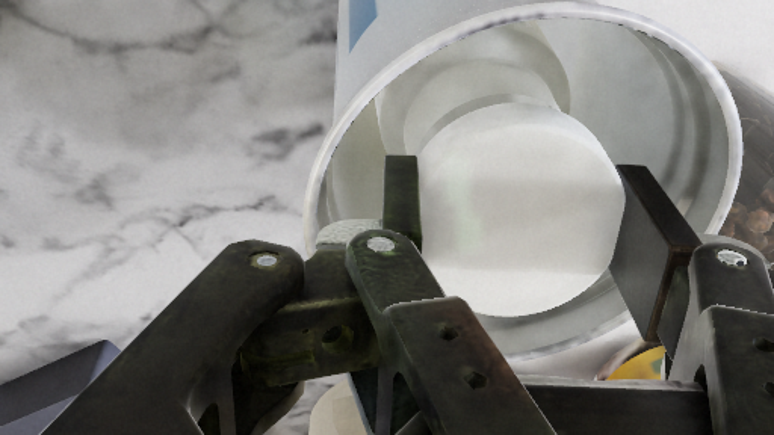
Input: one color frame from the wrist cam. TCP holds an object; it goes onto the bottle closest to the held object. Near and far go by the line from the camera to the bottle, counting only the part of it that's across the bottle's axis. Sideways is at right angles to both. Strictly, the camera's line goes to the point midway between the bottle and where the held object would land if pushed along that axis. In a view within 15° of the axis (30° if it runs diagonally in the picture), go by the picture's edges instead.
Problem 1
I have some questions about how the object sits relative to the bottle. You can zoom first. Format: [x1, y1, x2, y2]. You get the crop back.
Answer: [340, 20, 710, 390]
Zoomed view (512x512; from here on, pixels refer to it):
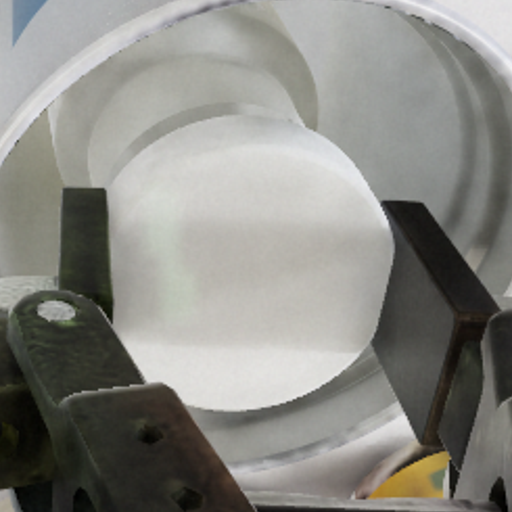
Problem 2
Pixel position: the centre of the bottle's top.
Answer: (211,203)
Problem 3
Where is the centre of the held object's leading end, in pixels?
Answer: (231,250)
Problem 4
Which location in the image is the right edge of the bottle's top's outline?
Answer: (322,161)
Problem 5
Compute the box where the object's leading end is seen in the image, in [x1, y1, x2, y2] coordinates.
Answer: [88, 113, 376, 370]
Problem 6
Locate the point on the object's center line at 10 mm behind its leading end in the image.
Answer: (242,279)
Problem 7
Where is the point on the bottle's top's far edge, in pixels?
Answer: (241,282)
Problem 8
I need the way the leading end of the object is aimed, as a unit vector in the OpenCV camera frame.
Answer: [-0.02, -0.47, 0.88]
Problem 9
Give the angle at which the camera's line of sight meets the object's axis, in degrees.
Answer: 28 degrees
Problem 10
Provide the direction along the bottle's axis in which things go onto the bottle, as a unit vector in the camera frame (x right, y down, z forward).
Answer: [-0.10, -0.63, 0.77]
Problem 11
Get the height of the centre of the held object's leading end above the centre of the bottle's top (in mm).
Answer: 18 mm
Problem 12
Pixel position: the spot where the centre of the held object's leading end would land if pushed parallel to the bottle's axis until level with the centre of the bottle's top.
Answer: (209,190)
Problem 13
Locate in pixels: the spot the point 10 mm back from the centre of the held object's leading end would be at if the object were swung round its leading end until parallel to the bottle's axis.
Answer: (246,289)
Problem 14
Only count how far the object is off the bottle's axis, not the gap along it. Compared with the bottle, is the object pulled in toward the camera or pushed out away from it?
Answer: Pulled in
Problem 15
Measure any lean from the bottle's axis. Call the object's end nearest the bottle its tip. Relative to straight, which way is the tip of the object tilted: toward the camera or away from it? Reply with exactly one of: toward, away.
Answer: away
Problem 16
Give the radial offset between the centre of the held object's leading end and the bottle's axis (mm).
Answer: 3 mm
